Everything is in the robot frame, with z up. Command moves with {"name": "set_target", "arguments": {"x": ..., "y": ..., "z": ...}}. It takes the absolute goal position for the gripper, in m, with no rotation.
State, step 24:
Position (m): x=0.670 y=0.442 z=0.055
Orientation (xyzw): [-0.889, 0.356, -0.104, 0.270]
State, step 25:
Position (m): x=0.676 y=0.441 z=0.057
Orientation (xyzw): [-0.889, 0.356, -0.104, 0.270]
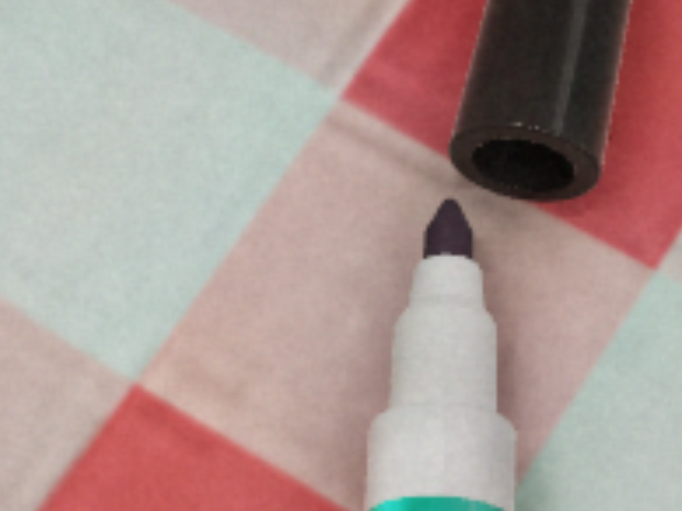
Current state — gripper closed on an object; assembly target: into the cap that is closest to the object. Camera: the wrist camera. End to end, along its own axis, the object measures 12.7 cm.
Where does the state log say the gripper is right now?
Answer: x=0.676 y=0.441 z=0.057
